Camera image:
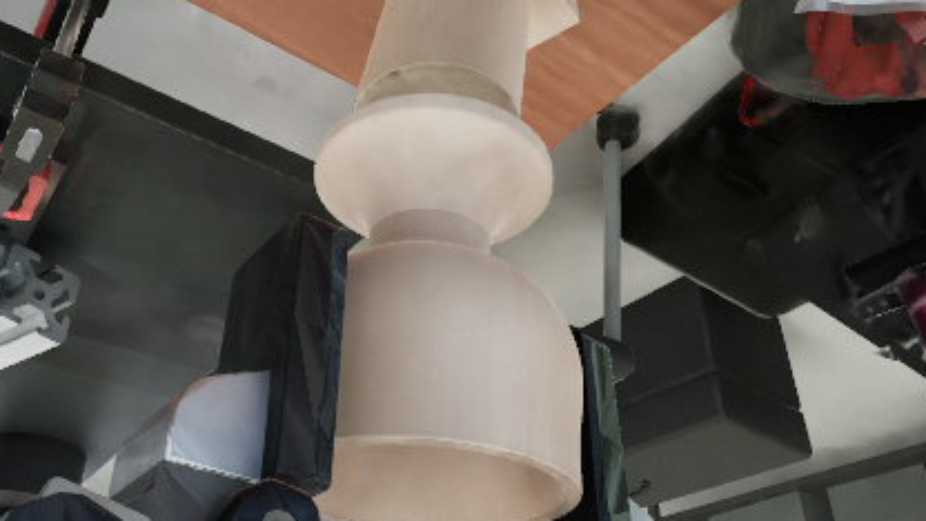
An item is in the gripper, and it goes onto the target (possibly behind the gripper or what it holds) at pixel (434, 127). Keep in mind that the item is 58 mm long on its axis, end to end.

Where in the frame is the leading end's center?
[433, 169]
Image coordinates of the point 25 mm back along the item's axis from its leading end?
[426, 294]
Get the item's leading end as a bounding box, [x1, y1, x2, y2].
[317, 88, 551, 233]
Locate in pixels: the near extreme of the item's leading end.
[433, 88]
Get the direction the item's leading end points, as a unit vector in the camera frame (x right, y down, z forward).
[0.06, -0.86, 0.50]
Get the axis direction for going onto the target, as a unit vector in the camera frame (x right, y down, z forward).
[0.03, -0.83, 0.55]
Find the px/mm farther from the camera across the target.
3.7
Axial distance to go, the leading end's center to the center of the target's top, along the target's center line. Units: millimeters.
12 mm
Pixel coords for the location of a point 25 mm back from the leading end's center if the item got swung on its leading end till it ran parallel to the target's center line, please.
[432, 290]
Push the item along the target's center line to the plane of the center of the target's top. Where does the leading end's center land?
[433, 119]
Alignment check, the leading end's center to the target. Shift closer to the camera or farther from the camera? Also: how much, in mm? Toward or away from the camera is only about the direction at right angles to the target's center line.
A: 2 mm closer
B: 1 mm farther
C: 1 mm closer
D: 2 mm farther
D
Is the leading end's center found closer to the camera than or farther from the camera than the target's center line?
Closer
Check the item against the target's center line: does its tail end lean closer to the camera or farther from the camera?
Farther
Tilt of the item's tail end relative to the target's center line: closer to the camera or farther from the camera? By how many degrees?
3 degrees farther
